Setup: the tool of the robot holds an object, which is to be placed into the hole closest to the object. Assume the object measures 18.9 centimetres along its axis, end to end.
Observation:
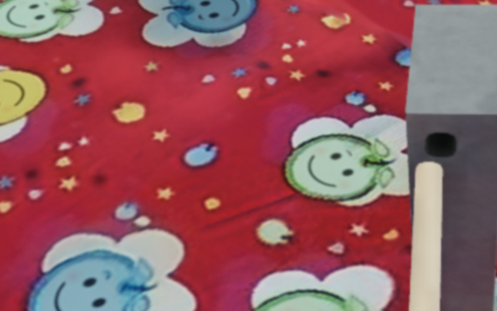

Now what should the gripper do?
Shift the object 1.8 mm right and 2.9 mm away from the camera. Then guide it straight in.
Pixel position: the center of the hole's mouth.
[440, 145]
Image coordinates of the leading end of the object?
[429, 170]
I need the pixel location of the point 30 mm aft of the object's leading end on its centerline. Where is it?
[424, 302]
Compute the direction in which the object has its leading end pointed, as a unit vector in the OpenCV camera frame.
[0.04, -0.77, 0.64]
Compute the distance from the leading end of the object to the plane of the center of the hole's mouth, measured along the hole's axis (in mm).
10.1 mm
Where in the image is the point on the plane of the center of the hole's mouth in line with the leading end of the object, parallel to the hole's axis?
[431, 132]
